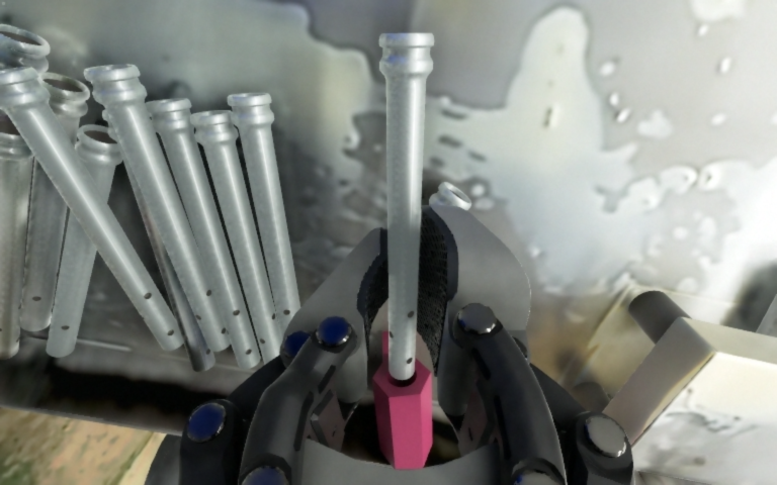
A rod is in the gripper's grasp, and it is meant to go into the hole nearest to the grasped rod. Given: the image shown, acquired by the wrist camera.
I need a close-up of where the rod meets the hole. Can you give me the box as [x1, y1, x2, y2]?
[360, 290, 500, 430]
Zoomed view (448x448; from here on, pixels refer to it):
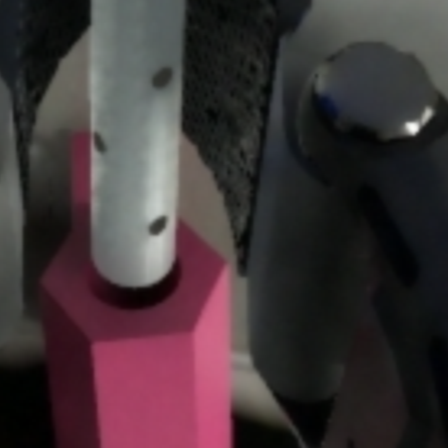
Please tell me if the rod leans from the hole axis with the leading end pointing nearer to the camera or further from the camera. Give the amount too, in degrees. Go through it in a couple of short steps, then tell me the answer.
If it were straight, the rod would be seen about 44° from end-on
It's seen about 42° from end-on
Its rear end leans 44 - 42 = 2° nearer to the camera, so its leading end points further from the camera
Answer: 2 degrees further
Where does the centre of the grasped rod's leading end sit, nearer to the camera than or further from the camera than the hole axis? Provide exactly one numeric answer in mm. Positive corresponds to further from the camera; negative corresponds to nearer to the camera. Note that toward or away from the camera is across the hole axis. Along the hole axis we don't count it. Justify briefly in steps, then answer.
Leading end at (133, 256), hole at (133, 271)
Gap along the axis ≈ 0.7 mm
Pushed straight in, it lands at (133, 260)
Its miss has a component of 10.9 px further from the camera
Scale that way ≈ 5.67 px/mm
Offset = 10.9 / 5.67 = 1.9 mm
Answer: 1.9
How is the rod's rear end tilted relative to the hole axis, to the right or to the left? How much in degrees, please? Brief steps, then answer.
Leading end at (133, 256)
30 mm back along its center line: (135, 86)
If it were straight, that would be at (121, 80)
The difference has a component of 13.7 px to the right
At about 8.09 px/mm, that's 13.7 / 8.09 = 1.7 mm
Its rear end leans asin(1.7 / 30) = 3° that way, so its leading end points to the left
Answer: 3 degrees right
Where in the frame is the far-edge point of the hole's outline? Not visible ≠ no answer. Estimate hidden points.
(130, 234)
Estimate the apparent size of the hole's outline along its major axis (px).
97
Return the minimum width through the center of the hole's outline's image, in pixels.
75
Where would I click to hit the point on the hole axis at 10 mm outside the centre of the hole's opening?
(129, 215)
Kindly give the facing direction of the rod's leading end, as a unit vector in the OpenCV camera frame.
[0.01, 0.87, 0.49]
